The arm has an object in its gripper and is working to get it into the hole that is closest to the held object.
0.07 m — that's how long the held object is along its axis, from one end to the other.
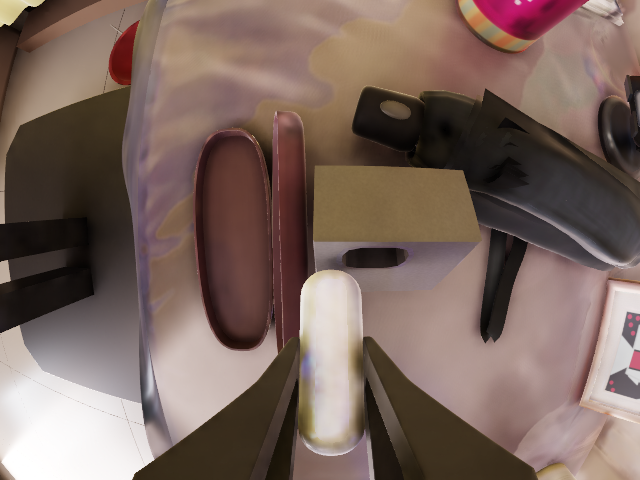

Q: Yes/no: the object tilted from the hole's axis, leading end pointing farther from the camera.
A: Yes
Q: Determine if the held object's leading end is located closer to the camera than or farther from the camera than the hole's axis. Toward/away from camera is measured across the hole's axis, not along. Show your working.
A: Leading end at (330, 272), hole at (375, 258)
Gap along the axis ≈ 2.9 mm
Pushed straight in, it lands at (330, 265)
Its miss has a component of 5.2 px farther from the camera
Scale that way ≈ 0.96 px/mm
Offset = 5.2 / 0.96 = 5.4 mm
Answer: Farther
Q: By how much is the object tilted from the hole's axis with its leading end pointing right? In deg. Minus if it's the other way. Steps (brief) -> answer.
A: Leading end at (330, 272)
50 mm back along its center line: (331, 401)
If it were straight, that would be at (330, 400)
The difference has a component of 1.2 px right
At about 2.8 px/mm, that's 1.2 / 2.8 = 0.4 mm
Its tail end leans asin(0.4 / 50) = 0° that way
Answer: 0
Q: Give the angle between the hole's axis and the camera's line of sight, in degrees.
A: 67°
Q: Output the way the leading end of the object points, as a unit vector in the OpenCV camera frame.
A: [0.00, -0.88, 0.47]
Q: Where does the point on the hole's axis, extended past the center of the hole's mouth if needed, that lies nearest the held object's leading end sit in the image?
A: (375, 265)
